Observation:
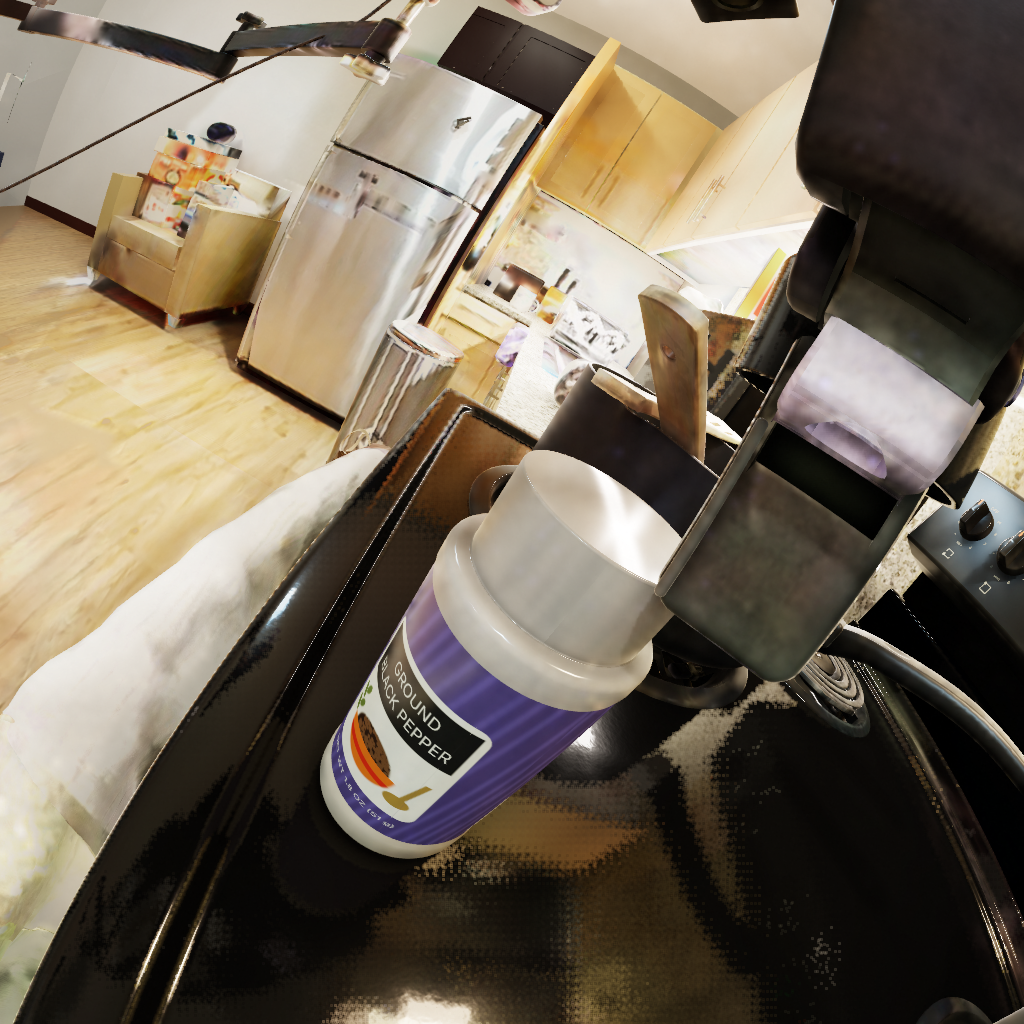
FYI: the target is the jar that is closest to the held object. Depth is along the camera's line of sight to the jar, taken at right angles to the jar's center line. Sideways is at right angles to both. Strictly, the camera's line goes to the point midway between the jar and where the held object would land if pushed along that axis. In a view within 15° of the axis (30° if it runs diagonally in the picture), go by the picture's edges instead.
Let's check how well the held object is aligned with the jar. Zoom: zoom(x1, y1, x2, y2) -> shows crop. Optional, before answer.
zoom(404, 200, 1024, 820)
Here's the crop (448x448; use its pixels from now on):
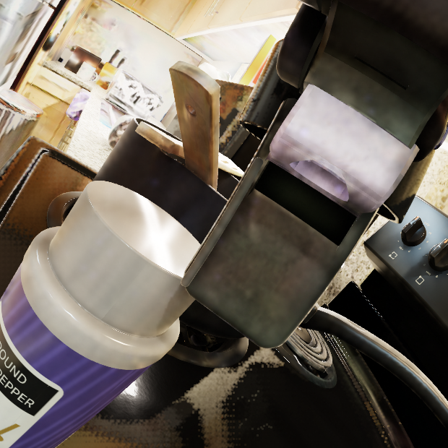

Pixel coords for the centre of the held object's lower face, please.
(319, 170)

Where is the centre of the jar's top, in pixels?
(153, 227)

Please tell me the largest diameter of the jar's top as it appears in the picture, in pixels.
157

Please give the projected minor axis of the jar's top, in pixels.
50

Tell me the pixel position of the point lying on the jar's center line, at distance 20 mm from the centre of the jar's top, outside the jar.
(201, 161)

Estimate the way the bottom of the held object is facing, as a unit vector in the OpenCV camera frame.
[-0.41, 0.84, 0.35]

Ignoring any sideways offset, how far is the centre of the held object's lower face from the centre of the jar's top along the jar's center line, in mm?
35.4 mm

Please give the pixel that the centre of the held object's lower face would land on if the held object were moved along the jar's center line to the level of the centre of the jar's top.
(227, 285)

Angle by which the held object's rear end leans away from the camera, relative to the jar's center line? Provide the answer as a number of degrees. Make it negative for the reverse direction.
1

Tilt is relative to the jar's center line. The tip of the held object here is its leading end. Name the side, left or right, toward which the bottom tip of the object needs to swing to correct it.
left
